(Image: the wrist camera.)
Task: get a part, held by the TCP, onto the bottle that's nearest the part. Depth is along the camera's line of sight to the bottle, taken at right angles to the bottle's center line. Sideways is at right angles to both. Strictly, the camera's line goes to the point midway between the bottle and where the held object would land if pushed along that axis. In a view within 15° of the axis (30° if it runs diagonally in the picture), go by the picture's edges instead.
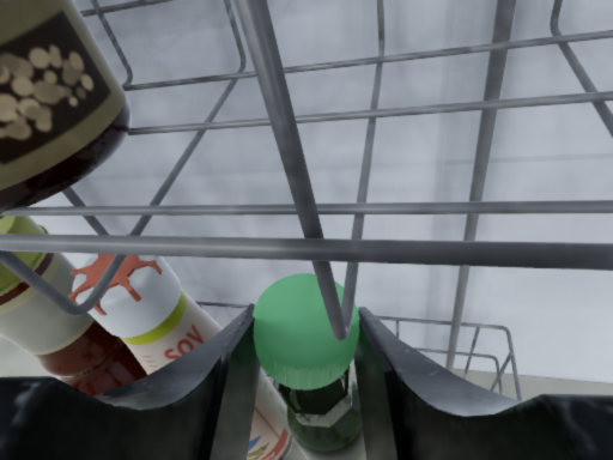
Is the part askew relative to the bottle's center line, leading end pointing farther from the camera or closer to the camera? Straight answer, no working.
Farther
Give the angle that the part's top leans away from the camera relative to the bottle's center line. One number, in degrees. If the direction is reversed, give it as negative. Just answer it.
-5
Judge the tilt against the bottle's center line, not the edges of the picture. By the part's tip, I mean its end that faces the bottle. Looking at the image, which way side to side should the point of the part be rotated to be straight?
Right
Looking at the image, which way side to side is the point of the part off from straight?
Left
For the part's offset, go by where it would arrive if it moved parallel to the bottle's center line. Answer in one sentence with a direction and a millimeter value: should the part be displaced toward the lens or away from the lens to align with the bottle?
It should be displaced 1 mm toward the lens.
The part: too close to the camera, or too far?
Too far
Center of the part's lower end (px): [305, 340]
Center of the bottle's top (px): [314, 377]
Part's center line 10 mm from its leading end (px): [305, 326]
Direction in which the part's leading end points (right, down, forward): [-0.01, 0.70, 0.72]
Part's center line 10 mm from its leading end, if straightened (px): [300, 326]
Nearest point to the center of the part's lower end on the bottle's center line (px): [300, 345]
